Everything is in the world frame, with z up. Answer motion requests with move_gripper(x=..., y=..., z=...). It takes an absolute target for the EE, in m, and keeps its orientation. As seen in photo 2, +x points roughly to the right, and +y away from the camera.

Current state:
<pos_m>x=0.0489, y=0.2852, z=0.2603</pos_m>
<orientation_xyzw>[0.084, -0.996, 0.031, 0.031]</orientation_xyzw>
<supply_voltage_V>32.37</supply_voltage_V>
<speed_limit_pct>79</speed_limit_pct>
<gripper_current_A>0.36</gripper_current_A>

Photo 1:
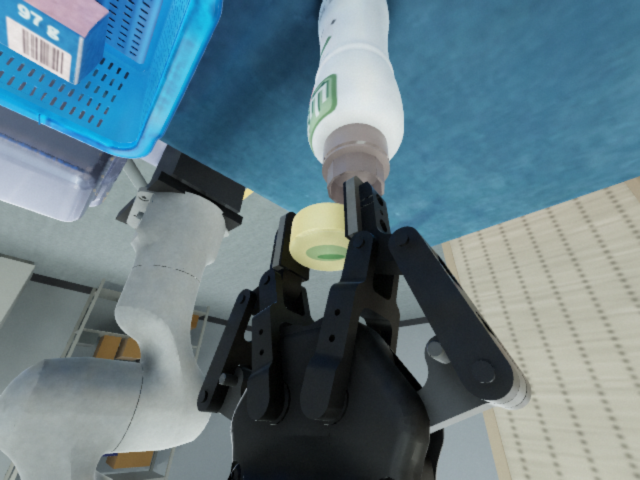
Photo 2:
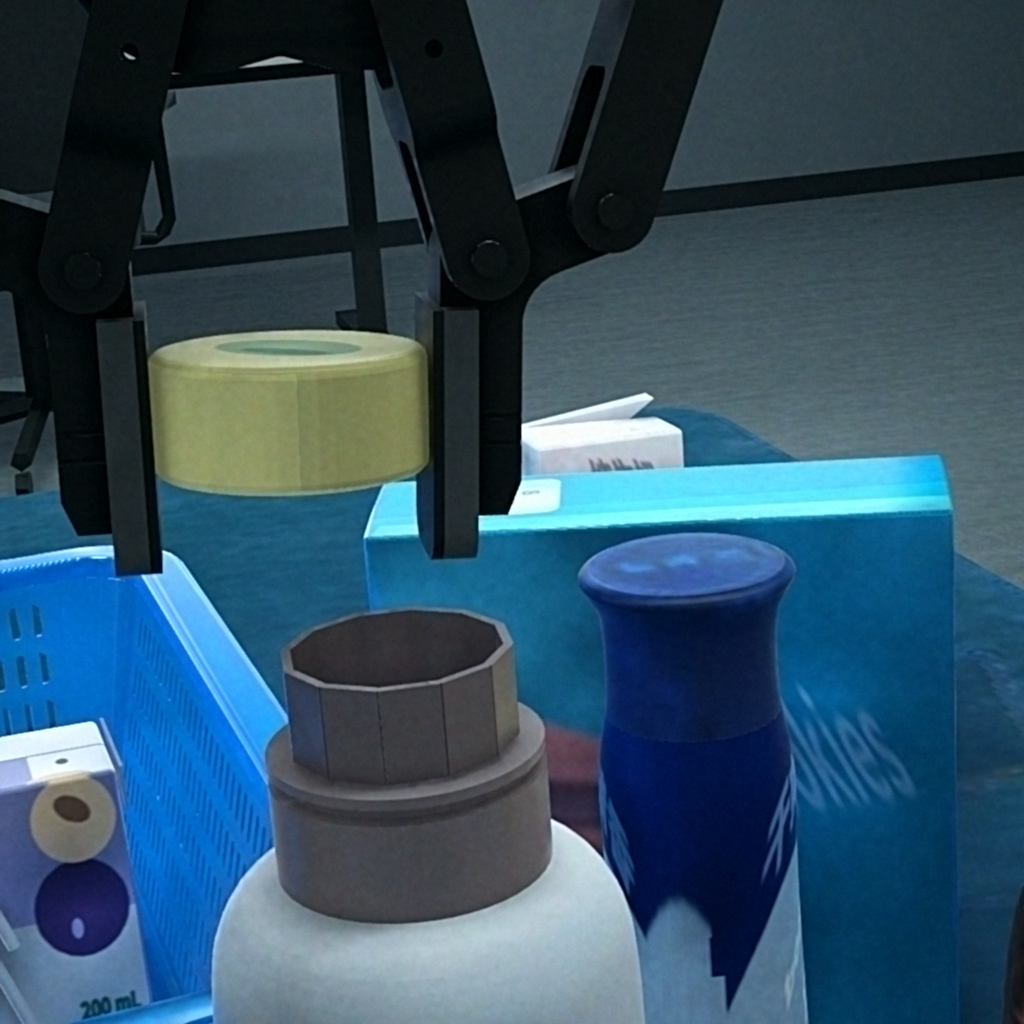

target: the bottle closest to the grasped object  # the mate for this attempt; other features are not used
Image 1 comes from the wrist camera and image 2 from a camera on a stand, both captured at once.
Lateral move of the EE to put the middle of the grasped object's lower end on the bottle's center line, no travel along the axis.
move_gripper(x=0.0622, y=0.2777, z=0.2603)
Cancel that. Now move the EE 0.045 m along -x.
move_gripper(x=0.0039, y=0.2852, z=0.2603)
